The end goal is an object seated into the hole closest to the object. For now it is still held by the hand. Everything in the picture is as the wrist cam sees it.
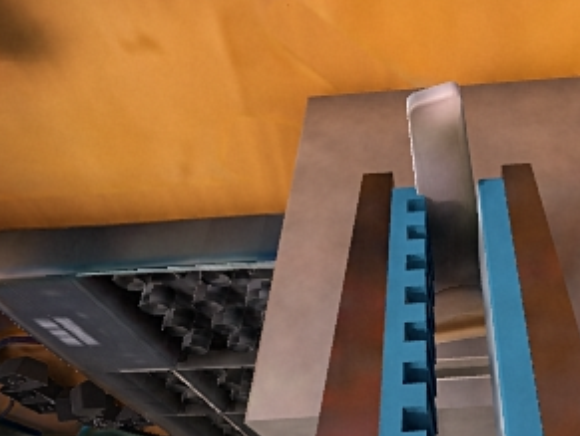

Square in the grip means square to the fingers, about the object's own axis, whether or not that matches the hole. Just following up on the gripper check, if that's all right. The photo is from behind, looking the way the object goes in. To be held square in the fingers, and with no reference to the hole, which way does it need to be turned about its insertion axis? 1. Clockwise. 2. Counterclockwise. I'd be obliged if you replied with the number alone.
1
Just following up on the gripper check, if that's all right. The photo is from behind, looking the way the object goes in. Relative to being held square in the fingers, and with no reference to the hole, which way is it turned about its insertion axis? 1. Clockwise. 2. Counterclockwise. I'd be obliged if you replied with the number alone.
2
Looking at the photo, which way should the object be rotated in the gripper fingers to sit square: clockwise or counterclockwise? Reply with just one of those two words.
clockwise
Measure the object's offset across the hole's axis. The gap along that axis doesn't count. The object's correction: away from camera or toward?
Toward the camera.
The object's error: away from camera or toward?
Away from the camera.
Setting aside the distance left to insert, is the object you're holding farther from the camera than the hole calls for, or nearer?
Farther
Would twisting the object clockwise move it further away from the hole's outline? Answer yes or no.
No
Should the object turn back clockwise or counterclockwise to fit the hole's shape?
clockwise
